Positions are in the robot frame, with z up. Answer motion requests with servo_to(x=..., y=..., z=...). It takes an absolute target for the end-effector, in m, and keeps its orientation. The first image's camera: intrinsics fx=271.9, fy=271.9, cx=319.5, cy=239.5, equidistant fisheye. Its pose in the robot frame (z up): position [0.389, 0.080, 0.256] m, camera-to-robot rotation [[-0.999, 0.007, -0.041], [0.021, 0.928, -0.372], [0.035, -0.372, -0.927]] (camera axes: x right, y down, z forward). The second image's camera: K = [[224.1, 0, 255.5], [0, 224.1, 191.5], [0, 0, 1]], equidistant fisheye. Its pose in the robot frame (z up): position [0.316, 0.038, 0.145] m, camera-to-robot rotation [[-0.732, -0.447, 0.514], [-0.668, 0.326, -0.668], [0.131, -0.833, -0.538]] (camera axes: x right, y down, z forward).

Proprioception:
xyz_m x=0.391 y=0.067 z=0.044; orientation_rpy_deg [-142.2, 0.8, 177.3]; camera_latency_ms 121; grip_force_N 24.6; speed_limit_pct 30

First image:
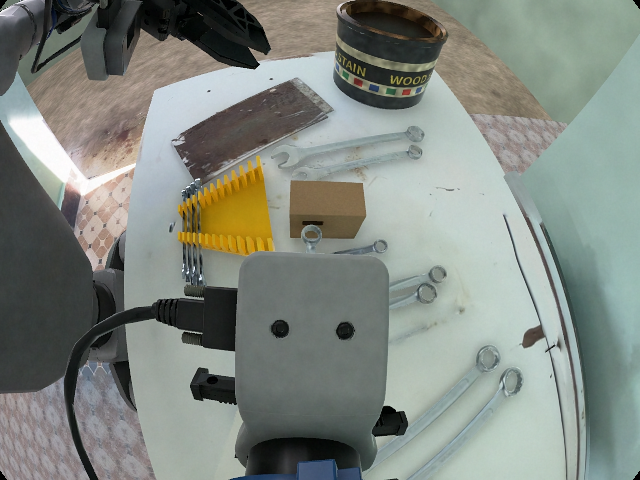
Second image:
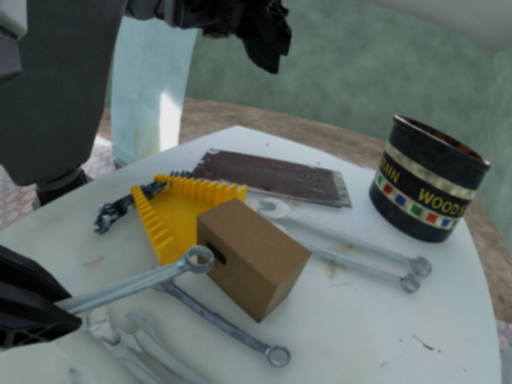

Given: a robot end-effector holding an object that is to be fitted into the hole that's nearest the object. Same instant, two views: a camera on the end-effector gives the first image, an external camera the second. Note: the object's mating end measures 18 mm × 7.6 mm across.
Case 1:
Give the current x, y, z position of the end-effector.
x=0.391 y=0.067 z=0.044
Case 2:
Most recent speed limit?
30%
